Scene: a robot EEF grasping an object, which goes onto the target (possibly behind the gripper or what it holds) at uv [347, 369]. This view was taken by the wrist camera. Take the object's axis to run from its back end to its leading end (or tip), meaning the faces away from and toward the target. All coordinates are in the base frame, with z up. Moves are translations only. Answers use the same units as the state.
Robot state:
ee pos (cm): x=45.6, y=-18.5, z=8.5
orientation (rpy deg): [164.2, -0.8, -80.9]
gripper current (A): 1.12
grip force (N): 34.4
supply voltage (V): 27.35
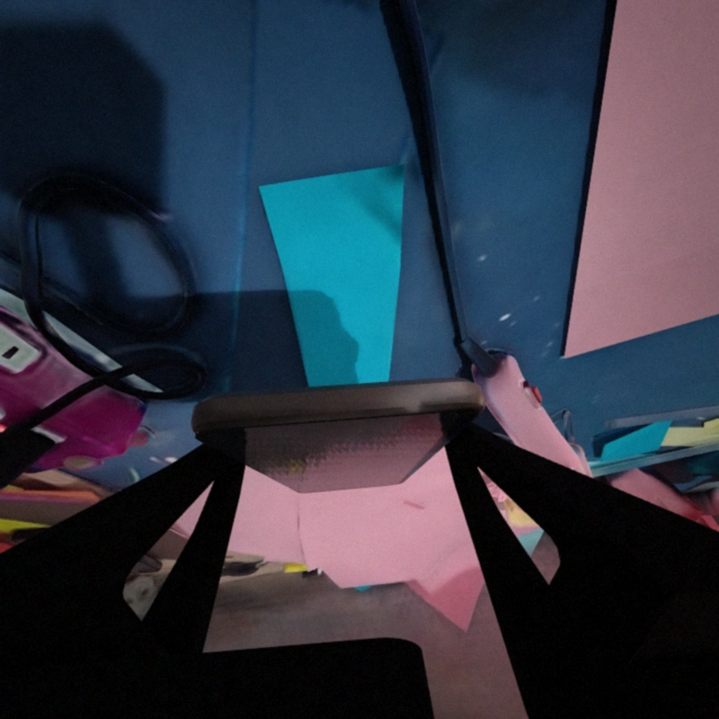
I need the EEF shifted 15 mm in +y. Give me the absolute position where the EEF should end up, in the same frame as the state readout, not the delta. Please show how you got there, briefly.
Now at x=45.6, y=-18.5, z=8.5
Move by x=0.0, y=1.5, z=0.0
x: 45.6 + 0.0 = 45.6
y: -18.5 + 1.5 = -17.0
z: 8.5 + 0.0 = 8.5
=> x=45.6, y=-17.0, z=8.5
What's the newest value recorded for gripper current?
1.12 A
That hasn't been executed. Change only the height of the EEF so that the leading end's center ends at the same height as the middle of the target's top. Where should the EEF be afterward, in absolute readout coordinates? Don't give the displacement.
x=45.6, y=-18.5, z=3.5
